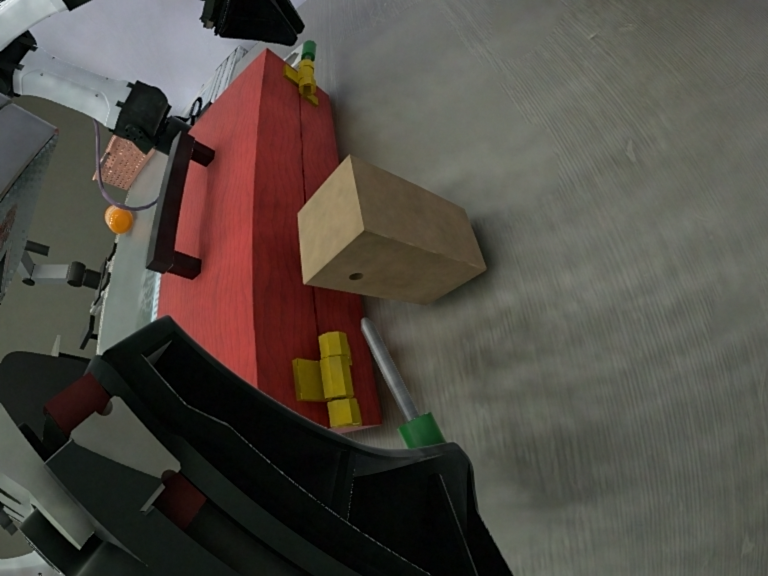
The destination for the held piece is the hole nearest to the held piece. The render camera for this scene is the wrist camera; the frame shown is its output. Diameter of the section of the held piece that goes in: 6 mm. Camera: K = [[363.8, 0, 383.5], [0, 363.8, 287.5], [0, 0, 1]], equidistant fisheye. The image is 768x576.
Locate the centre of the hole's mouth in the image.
(356, 276)
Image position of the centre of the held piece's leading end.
(363, 318)
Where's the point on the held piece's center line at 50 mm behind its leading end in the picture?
(415, 424)
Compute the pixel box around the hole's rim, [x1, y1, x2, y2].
[348, 272, 363, 280]
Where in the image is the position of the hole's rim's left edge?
(348, 277)
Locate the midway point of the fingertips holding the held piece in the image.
(424, 449)
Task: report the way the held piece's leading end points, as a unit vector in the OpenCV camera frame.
[-0.42, -0.81, 0.41]
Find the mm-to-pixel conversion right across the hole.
2.3
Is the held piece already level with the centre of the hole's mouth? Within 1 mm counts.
No
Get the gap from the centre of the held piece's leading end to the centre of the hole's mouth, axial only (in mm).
18.7 mm
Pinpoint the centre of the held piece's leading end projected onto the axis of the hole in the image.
(363, 315)
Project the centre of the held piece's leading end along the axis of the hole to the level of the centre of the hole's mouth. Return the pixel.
(357, 280)
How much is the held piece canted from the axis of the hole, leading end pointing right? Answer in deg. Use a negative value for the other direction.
-14.3
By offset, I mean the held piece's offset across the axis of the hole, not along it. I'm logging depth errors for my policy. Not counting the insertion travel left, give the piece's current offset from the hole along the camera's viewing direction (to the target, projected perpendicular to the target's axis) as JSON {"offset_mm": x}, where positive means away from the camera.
{"offset_mm": 4.3}
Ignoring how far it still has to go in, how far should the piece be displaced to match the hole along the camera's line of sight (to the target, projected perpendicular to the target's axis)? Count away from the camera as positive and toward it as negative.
-4.3 mm
